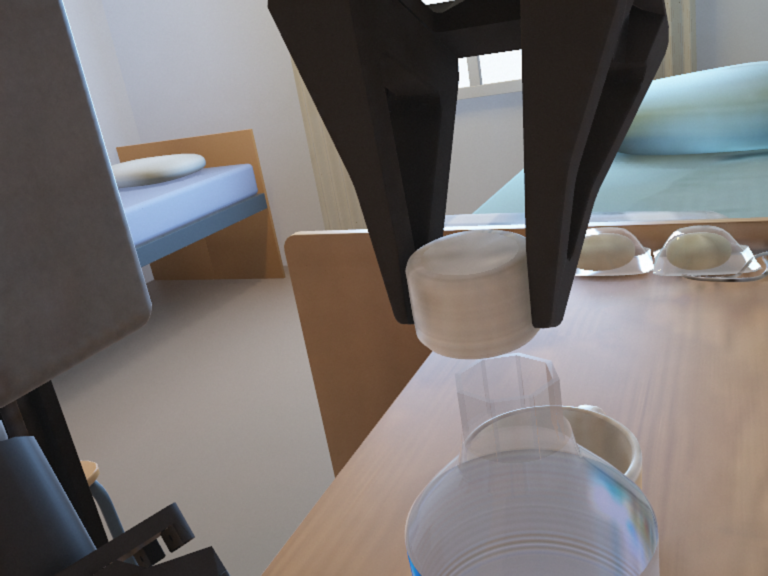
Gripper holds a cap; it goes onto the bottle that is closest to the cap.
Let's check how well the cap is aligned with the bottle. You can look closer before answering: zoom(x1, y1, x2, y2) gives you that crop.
zoom(370, 210, 620, 460)
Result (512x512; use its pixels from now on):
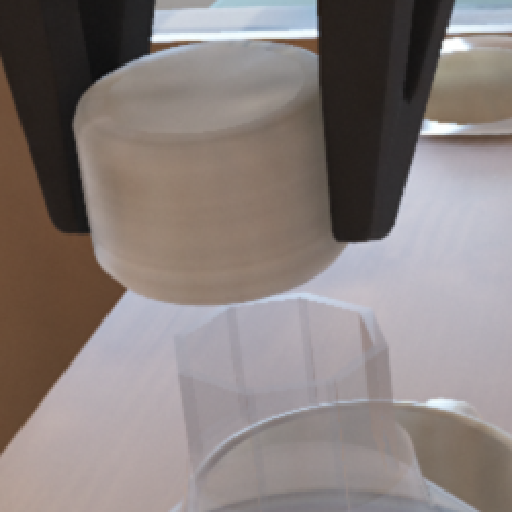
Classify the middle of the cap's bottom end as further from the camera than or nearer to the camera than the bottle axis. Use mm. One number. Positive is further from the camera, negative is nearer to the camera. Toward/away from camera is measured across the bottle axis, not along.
6.0
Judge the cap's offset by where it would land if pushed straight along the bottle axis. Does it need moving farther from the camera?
No.
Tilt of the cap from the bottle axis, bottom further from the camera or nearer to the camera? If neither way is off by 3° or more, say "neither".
Further
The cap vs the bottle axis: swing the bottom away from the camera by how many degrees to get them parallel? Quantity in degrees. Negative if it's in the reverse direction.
-7
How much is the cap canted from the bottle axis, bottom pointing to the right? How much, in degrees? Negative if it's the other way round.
1
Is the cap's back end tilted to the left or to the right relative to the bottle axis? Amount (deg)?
Left, 1°
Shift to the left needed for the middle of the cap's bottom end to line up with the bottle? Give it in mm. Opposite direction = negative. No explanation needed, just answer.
-4.1
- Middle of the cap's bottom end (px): [226, 243]
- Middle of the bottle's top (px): [276, 340]
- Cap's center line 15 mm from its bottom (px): [208, 124]
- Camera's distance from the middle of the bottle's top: 15.9 cm
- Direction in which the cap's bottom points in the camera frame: [0.19, 0.88, 0.43]
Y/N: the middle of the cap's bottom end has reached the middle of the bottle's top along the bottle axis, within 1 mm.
No
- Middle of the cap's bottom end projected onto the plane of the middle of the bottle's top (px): [236, 320]
